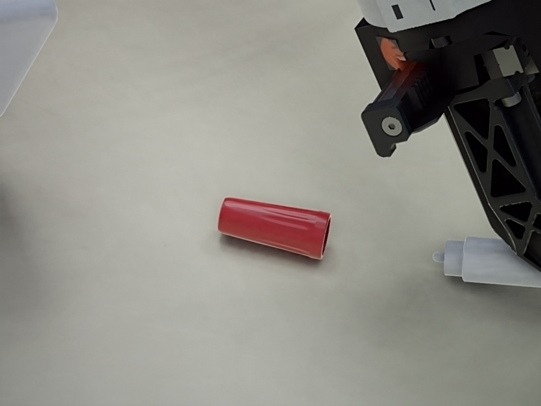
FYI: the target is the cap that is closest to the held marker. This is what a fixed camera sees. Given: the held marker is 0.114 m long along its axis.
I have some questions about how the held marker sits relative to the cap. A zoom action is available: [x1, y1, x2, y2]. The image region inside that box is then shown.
[250, 100, 520, 370]
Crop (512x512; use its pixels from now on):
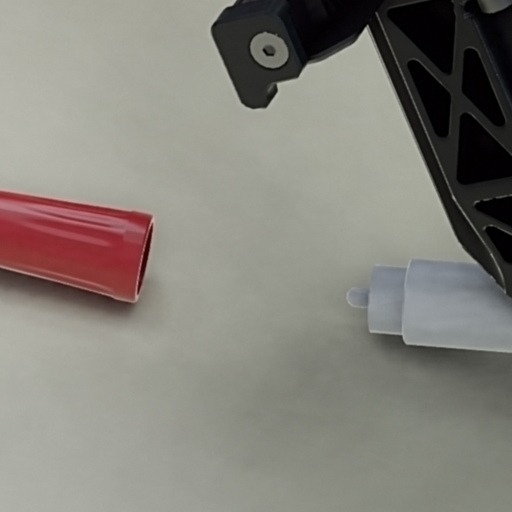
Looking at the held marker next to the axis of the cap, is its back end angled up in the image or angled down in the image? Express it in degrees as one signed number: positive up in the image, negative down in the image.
7.5
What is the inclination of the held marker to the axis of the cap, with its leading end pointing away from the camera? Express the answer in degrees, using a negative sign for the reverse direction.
6.3
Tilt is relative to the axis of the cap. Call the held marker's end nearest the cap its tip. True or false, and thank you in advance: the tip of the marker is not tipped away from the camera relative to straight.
False
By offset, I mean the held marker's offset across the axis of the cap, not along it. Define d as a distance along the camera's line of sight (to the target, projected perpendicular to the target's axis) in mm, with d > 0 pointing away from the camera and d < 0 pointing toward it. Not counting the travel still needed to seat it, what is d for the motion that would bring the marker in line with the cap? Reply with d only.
-3
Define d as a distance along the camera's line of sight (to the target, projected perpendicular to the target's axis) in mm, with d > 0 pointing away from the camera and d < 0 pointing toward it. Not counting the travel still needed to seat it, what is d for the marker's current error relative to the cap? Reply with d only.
3
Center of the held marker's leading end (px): (346, 296)
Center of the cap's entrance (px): (144, 258)
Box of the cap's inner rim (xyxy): [136, 222, 153, 295]
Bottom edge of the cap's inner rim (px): (137, 296)
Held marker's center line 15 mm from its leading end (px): (434, 303)
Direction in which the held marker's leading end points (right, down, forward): [-0.97, -0.07, 0.22]
